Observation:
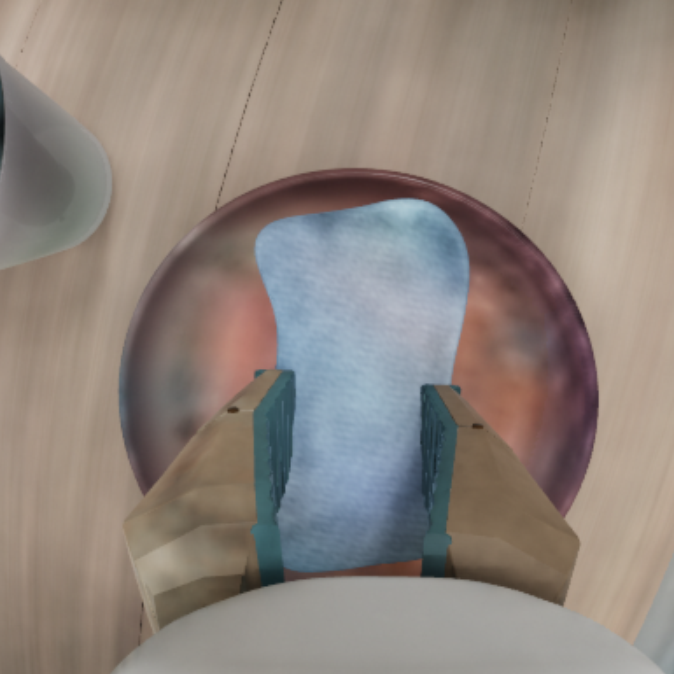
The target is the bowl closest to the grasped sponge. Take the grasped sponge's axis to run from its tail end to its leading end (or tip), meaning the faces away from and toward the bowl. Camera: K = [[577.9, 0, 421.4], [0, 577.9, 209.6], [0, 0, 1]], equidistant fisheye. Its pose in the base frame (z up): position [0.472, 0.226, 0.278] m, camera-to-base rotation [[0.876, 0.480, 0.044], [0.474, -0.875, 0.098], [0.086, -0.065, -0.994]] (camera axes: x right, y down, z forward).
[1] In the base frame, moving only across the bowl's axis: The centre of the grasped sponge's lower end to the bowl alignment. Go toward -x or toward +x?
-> +x
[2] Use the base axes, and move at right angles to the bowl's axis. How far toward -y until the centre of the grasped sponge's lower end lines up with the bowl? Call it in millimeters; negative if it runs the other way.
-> 21.7
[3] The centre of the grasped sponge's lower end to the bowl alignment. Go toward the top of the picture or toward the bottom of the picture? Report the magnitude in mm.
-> 23.1 mm down
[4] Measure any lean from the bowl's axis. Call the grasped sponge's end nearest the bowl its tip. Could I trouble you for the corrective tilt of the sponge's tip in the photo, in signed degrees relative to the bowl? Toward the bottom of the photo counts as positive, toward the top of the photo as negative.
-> -11°
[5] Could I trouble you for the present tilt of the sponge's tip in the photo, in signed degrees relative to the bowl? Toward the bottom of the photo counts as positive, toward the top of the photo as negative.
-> +11°
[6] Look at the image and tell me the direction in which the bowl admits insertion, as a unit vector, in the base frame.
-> [0.00, 0.00, -1.00]
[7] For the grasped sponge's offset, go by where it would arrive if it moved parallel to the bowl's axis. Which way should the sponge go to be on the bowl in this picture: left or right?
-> left
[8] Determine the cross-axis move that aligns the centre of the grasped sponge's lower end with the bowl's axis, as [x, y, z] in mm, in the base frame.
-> [8.5, -21.7, 0.0]
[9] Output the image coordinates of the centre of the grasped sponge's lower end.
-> (361, 386)
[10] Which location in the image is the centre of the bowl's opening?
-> (356, 425)
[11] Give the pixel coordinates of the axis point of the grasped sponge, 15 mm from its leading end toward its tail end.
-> (361, 388)
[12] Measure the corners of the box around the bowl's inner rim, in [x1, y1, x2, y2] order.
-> [124, 178, 590, 621]
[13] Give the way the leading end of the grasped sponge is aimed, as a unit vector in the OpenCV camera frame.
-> [-0.09, 0.25, 0.97]
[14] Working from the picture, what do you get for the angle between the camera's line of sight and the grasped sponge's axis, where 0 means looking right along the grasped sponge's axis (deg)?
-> 3
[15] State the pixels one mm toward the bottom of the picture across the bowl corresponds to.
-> 2.3
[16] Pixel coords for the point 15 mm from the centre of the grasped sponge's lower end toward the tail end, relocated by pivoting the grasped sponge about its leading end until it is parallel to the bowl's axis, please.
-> (361, 396)
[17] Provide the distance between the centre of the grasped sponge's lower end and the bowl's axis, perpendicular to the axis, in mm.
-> 23.3
